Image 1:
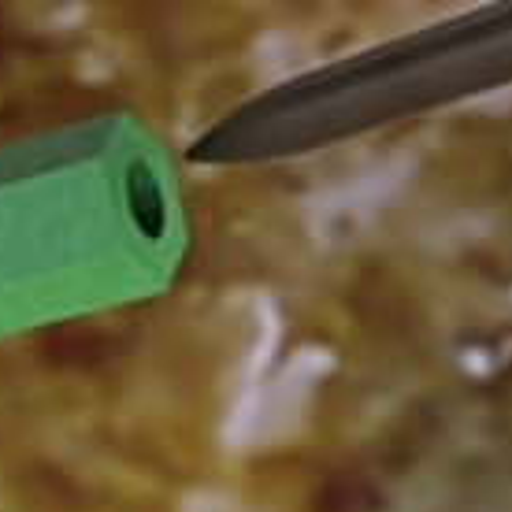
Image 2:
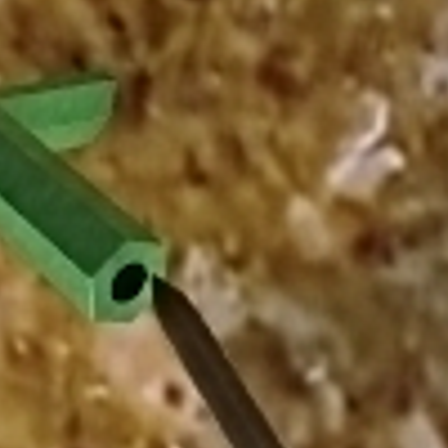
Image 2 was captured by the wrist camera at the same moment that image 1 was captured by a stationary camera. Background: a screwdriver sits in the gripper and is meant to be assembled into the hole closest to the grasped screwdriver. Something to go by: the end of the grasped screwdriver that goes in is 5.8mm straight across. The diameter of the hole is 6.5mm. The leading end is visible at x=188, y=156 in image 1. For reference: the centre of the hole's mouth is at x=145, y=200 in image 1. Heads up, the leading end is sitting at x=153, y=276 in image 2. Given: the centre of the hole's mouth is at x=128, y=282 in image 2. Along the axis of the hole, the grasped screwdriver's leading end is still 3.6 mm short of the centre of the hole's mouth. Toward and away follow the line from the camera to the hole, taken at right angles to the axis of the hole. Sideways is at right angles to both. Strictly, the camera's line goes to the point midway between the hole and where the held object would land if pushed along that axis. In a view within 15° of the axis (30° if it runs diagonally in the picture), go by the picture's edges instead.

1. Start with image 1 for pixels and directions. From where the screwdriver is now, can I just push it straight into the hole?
Not yet. Tilt the screwdriver's tail end 3° down in the image and 16° away from the camera, pivoting on its leading end. Shift the screwdriver 2.3 mm down in the image and 1.9 mm towards the camera. Then slide it straight in.
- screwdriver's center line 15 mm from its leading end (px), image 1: x=339, y=101
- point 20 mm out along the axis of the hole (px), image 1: x=384, y=131
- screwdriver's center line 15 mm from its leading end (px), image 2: x=193, y=342
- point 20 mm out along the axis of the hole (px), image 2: x=217, y=360
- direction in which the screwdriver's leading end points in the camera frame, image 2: [-0.31, -0.33, 0.89]
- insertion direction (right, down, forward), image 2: [-0.55, -0.30, 0.78]
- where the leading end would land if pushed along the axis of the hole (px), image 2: x=138, y=263
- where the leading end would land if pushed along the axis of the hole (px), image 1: x=147, y=168
